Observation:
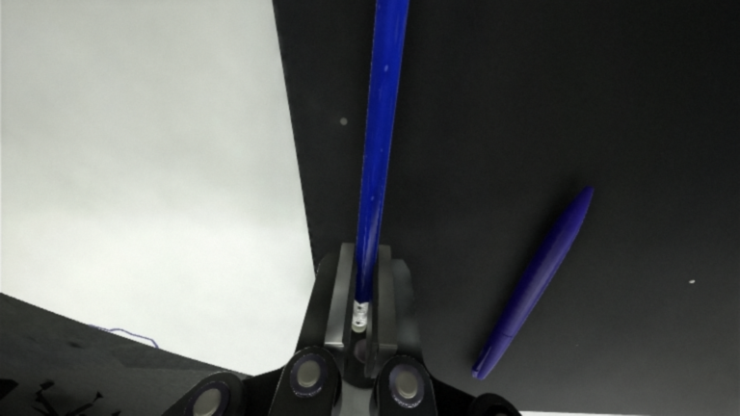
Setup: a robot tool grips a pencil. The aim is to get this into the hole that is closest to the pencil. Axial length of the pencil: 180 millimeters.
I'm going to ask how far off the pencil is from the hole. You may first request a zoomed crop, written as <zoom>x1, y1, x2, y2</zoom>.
<zoom>290, 260, 420, 390</zoom>
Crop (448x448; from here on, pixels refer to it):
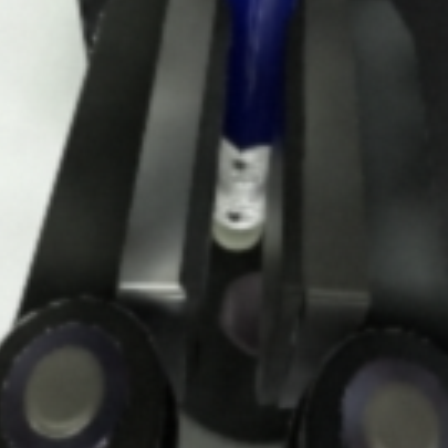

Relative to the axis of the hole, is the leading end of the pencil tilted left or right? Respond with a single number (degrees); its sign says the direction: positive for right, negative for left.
-1

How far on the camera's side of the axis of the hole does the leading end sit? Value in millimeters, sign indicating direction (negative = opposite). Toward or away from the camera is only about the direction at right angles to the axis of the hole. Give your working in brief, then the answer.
Leading end at (235, 236), hole at (260, 311)
Gap along the axis ≈ 8.9 mm
Pushed straight in, it lands at (233, 281)
Its miss has a component of 28.3 px away from the camera
Scale that way ≈ 8.46 px/mm
Offset = 28.3 / 8.46 = 3.3 mm
Answer: -3.3

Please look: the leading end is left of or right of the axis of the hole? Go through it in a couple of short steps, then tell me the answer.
Leading end at (235, 236), hole at (260, 311)
Gap along the axis ≈ 8.9 mm
Pushed straight in, it lands at (233, 281)
Its miss has a component of 30.2 px left
Scale that way ≈ 8.33 px/mm
Offset = 30.2 / 8.33 = 3.6 mm
Answer: Left

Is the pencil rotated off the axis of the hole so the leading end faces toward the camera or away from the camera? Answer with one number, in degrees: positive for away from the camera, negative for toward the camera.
-6
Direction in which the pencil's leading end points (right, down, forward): [-0.09, 0.91, 0.41]
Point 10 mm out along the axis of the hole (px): (265, 261)
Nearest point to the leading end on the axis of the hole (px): (265, 267)
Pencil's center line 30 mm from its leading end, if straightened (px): (247, 50)
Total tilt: 6°
